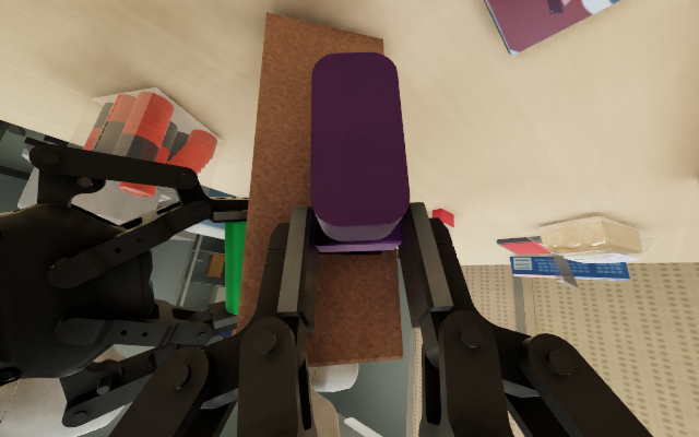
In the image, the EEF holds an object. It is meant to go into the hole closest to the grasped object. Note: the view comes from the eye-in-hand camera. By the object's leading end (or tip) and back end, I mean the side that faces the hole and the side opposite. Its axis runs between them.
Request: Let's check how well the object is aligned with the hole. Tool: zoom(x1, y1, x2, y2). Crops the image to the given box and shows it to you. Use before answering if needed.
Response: zoom(230, 70, 500, 340)
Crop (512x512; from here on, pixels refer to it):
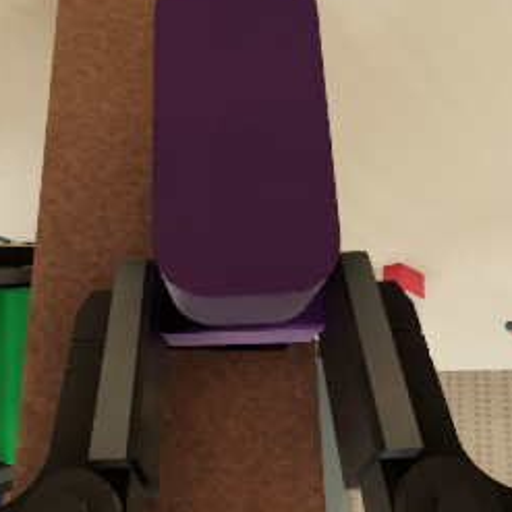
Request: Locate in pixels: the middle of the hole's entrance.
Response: x=220, y=224
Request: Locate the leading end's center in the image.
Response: x=235, y=215
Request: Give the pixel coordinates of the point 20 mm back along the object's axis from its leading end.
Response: x=237, y=175
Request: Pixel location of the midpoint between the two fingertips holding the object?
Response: x=243, y=308
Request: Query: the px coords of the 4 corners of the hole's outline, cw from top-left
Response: x=157, y=105, x=277, y=122, x=288, y=351, x=150, y=348
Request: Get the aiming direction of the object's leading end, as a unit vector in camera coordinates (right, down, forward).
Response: [0.00, 0.27, 0.96]
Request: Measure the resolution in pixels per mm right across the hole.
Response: 3.9
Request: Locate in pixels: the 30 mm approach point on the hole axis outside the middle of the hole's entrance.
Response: x=256, y=166
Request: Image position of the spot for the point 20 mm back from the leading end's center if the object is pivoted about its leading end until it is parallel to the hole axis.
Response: x=261, y=176
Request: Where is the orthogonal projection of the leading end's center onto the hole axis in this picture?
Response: x=226, y=214
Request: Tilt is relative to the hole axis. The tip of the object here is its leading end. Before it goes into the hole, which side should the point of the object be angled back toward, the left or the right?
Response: It should be angled back toward the left.
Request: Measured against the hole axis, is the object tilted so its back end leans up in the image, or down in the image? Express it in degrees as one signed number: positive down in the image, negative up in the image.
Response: 0.0
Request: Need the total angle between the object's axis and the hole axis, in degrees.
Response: 13.9
